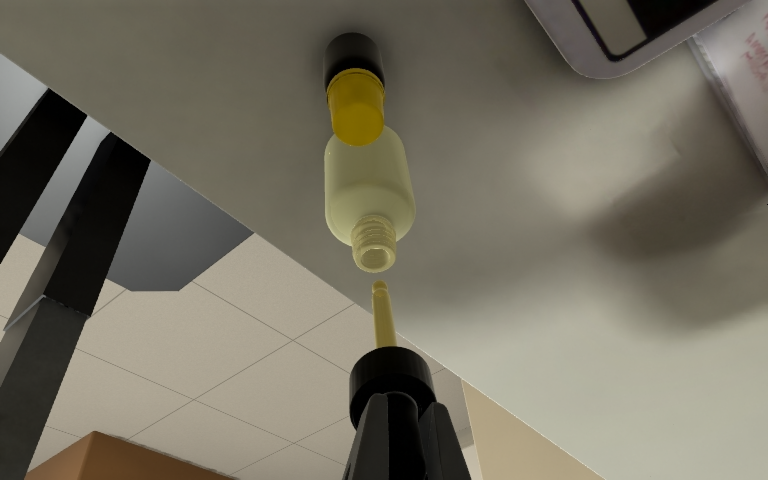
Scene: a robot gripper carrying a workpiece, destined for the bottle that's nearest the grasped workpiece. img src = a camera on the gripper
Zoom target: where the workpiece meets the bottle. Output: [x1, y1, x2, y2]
[320, 230, 450, 360]
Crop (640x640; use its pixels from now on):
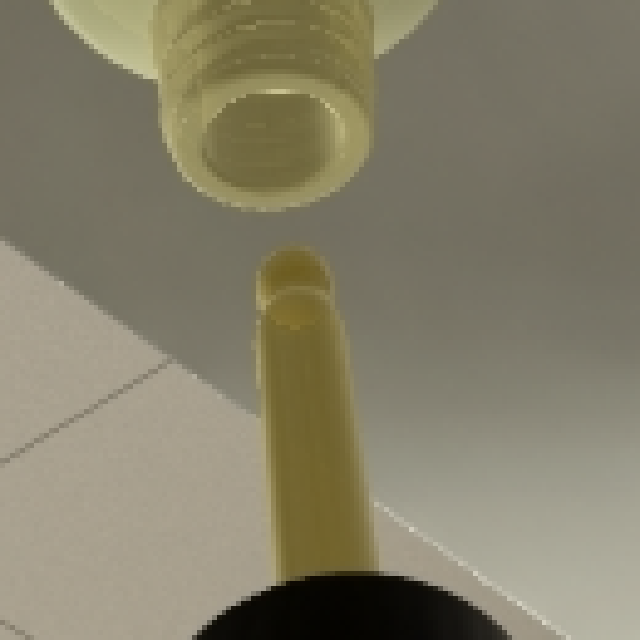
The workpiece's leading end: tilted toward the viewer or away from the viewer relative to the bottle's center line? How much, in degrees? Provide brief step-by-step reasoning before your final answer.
If it were straight, the workpiece would be seen about 49° from end-on
It's seen about 26° from end-on
Its tail end leans 49 - 26 = 23° toward the viewer, so its leading end points away from the viewer
Answer: 23 deg away
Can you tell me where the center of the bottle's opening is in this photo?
(273, 143)
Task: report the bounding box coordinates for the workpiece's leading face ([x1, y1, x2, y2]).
[257, 238, 327, 301]
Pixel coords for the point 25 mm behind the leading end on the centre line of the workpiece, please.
(310, 427)
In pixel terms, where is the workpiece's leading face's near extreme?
(289, 237)
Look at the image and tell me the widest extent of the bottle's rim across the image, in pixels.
138
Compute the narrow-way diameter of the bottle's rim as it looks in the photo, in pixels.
95
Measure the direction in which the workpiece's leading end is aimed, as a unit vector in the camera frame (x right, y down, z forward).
[-0.06, -0.36, 0.93]
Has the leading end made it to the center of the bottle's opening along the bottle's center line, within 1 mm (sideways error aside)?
no
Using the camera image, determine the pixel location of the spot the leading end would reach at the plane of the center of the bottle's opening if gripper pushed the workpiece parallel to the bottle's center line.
(279, 144)
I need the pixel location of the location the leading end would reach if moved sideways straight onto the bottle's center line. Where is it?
(285, 268)
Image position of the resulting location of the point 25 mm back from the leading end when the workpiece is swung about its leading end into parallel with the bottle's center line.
(319, 530)
